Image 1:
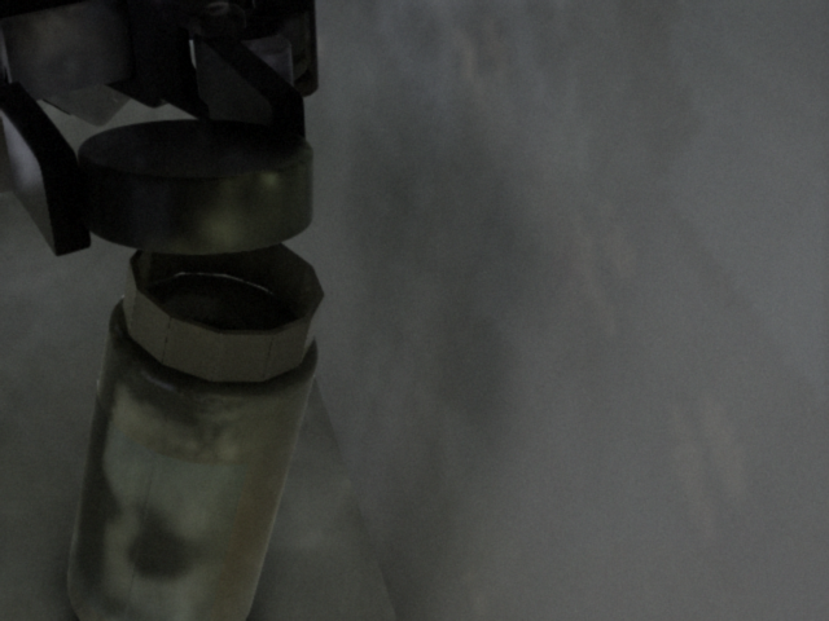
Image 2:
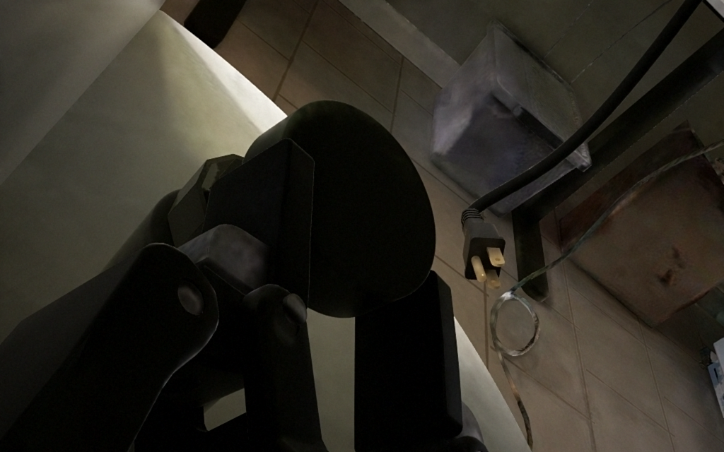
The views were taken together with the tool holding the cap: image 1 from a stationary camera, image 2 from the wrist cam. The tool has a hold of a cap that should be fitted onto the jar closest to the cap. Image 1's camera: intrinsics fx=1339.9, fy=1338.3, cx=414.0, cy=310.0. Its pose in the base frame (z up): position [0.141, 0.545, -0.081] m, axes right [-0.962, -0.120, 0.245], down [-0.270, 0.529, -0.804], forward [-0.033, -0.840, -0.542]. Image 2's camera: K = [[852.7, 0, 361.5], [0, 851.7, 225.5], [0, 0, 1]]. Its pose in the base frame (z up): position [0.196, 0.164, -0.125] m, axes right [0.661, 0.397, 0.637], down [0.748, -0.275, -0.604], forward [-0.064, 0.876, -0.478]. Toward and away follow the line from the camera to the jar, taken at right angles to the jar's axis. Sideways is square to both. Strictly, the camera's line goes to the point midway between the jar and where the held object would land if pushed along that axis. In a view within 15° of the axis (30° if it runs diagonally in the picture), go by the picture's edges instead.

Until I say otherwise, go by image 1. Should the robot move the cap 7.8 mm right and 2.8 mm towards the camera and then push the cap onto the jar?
Not yet. Tilt the cap's rear end 11 deg right and 12 deg towards the camera, pivoting on its bottom. Then make that move, and push it straight on.
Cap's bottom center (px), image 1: (199, 217)
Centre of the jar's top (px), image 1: (228, 277)
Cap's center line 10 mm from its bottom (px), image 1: (197, 168)
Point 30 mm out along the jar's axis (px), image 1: (256, 145)
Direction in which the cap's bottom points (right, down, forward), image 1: [-0.04, 0.93, 0.38]
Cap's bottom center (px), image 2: (319, 221)
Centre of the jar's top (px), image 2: (270, 219)
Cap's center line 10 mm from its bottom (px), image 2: (351, 203)
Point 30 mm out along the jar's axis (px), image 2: (355, 131)
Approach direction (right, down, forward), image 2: [-0.64, 0.60, 0.48]
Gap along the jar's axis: 10.4 mm
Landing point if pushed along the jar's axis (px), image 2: (290, 249)
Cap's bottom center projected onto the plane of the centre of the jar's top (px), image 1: (190, 261)
